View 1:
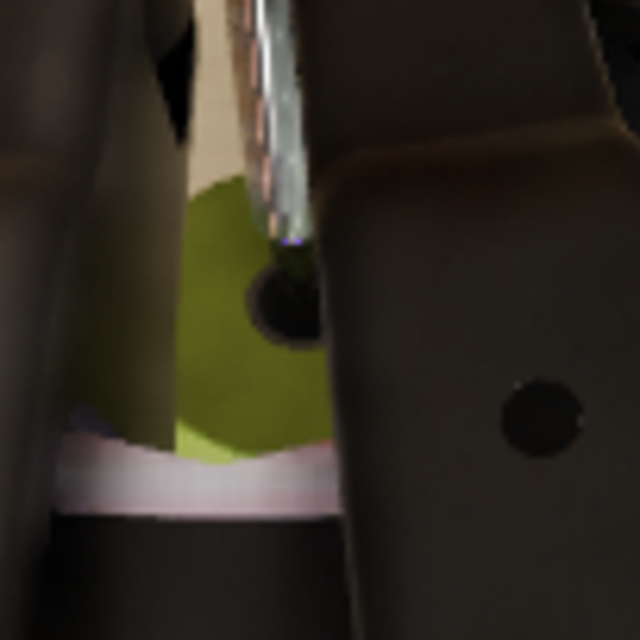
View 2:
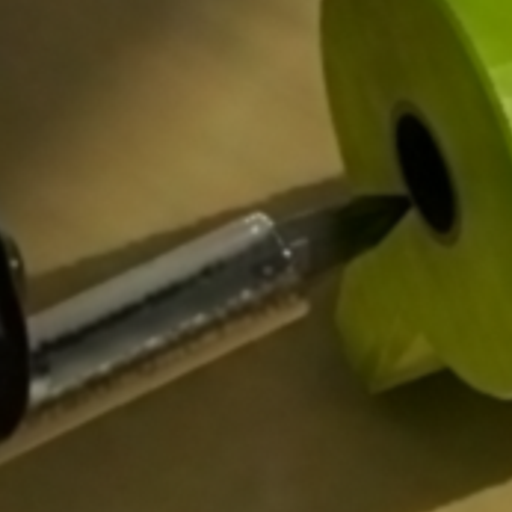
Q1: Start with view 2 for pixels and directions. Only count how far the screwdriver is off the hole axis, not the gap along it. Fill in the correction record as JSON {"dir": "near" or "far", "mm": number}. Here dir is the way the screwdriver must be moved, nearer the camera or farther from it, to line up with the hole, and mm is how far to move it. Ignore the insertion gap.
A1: {"dir": "near", "mm": 1.2}
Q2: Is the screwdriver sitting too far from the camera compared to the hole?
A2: Yes
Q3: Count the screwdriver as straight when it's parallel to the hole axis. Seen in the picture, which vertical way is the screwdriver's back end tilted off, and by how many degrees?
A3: Down, 6.9°
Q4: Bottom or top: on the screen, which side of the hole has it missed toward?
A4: bottom
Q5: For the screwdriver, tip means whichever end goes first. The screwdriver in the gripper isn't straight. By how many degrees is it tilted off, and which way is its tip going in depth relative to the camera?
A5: 4.7°, tip toward the camera
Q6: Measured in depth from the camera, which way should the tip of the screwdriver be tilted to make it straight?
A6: Away from the camera
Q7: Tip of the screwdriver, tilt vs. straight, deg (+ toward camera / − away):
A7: 4.7°
